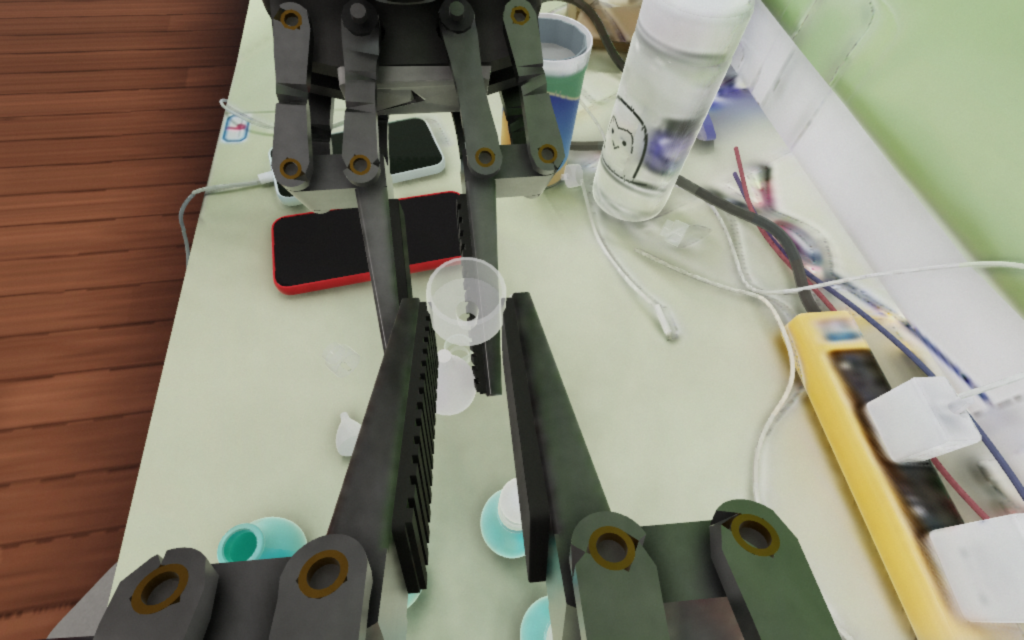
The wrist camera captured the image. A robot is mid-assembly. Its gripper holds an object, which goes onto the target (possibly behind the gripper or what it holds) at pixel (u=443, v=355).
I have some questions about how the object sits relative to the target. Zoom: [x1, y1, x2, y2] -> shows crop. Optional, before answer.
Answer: [410, 250, 530, 370]
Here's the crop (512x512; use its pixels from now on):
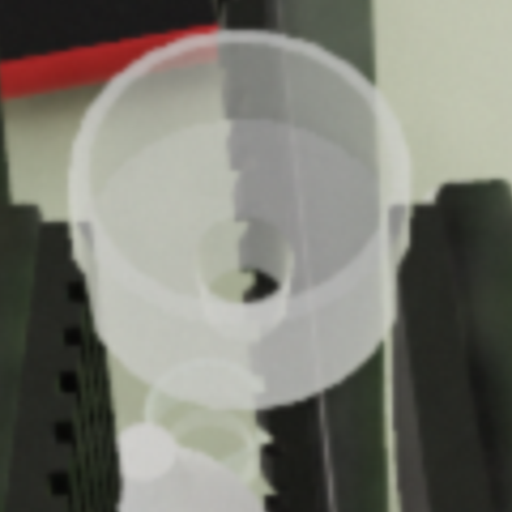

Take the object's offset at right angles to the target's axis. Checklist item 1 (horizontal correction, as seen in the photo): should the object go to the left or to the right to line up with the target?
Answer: Left

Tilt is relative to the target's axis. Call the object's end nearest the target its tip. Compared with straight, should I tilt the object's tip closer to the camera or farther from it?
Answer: Closer to the camera.

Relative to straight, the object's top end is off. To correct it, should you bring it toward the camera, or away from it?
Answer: away
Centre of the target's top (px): [145, 451]
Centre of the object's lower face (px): [244, 303]
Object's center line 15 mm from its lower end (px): [241, 186]
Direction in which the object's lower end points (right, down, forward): [-0.07, 0.45, 0.89]
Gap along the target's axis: 20.9 mm
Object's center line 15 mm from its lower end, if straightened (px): [239, 168]
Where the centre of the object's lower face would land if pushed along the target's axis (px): [250, 453]
